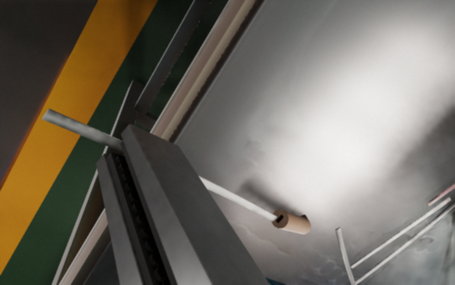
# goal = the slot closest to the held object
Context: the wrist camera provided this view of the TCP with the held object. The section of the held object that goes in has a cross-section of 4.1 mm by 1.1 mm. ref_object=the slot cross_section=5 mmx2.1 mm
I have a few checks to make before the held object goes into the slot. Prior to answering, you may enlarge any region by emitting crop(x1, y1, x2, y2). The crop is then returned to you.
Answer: crop(220, 150, 320, 250)
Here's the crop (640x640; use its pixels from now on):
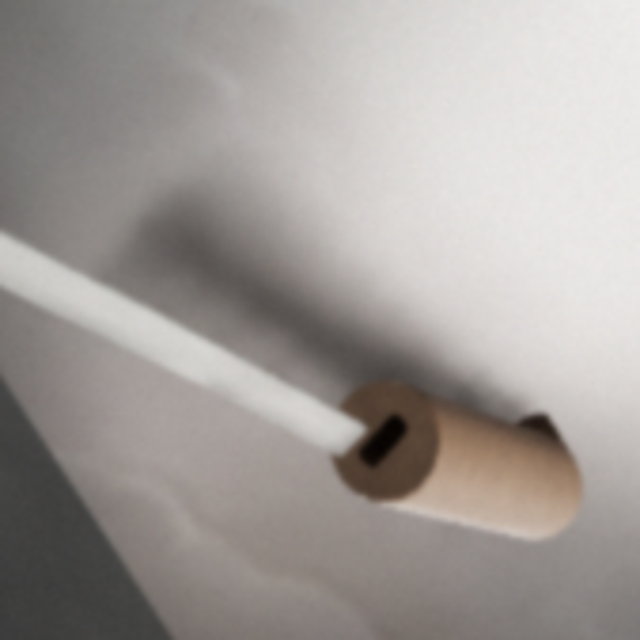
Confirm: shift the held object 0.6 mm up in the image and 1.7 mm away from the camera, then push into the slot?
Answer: Not yet. That move goes the wrong way. Tilt the held object's rear end 4° down in the image and 6° toward the camera, pivoting on its leading end. Move the held object 0.6 mm up in the image and 1.7 mm toward the camera. Then push it straight in.
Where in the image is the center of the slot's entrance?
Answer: [383, 440]
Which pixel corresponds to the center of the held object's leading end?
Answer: [350, 439]
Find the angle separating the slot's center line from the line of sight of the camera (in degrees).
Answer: 25°
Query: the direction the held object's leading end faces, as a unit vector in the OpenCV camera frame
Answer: [0.61, 0.40, 0.69]
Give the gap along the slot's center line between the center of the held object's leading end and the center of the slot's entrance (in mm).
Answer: 2.6 mm
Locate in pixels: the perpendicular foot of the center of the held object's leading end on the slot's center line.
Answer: [370, 436]
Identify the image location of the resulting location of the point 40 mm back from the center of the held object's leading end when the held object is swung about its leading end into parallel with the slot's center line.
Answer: [99, 366]
